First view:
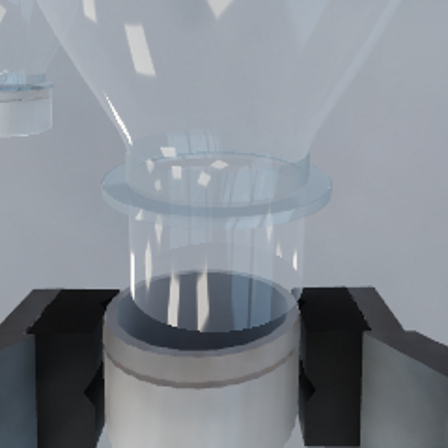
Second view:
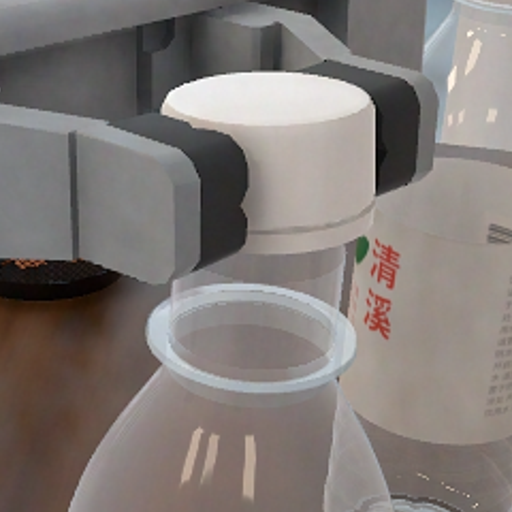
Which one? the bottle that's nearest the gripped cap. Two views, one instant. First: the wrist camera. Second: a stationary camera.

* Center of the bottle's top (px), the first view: (218,188)
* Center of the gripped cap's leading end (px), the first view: (203,304)
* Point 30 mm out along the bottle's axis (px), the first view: (216,370)
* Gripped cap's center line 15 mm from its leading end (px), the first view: (203,395)
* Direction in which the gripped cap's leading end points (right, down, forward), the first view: [0.01, -1.00, -0.03]
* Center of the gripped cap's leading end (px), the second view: (268,217)
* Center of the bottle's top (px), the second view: (252,327)
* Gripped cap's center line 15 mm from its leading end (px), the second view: (268,118)
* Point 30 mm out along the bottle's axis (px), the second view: (268,147)
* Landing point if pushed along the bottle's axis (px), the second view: (257,339)
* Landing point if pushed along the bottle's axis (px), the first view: (204,182)

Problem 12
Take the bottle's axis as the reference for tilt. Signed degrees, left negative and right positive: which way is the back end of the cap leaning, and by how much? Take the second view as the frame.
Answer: -5°

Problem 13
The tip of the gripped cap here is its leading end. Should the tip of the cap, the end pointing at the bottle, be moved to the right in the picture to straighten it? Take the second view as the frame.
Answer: No

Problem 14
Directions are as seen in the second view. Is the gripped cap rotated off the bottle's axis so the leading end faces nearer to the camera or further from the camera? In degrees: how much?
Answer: Nearer, 5°

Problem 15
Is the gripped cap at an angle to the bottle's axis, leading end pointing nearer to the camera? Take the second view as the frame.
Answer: Yes

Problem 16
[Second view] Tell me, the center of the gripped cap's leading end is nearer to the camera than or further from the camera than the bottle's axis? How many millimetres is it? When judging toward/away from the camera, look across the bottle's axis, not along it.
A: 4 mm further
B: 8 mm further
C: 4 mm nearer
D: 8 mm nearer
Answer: C

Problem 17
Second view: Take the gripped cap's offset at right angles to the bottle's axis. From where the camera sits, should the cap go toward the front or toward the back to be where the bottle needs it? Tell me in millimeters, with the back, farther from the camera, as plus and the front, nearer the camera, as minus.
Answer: +4 mm

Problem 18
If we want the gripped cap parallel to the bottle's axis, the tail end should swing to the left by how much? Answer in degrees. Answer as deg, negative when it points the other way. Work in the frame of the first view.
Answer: 0
